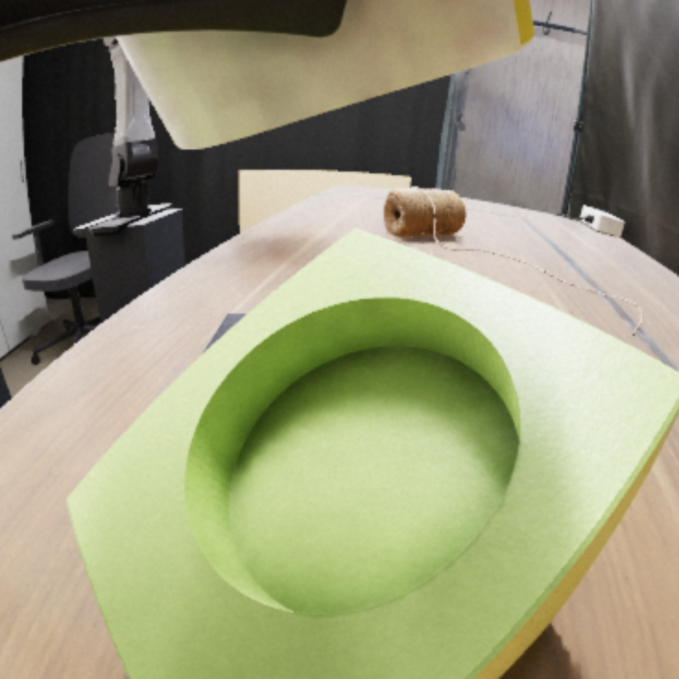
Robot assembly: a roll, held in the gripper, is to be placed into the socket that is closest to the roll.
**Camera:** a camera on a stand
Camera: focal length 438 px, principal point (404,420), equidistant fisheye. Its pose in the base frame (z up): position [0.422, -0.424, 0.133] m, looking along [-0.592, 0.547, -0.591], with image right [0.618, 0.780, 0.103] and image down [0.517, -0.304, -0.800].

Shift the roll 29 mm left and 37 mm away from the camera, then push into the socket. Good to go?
No. That move goes the wrong way. Shift the roll 29 mm left and 37 mm toward the camera. Then push it straight in.

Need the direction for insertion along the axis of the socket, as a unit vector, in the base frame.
[-0.06, 0.48, -0.87]

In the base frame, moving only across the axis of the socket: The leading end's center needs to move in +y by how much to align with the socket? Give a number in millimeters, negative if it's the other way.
-35

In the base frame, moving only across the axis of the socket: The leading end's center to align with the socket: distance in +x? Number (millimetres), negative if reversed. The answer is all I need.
23

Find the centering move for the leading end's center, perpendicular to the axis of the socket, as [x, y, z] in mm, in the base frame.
[23.3, -35.2, -20.9]

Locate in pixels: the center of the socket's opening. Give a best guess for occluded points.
(331,426)

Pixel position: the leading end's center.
(346,64)

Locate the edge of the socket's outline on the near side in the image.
(384,603)

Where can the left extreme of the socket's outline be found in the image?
(184,492)

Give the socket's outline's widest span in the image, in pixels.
358 px

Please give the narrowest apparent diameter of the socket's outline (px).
290 px

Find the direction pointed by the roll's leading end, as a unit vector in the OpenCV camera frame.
[0.24, 0.52, 0.82]

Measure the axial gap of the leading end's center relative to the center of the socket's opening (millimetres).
49 mm

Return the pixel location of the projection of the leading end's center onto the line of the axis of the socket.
(172,197)

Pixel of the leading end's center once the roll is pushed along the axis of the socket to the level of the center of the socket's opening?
(412,259)
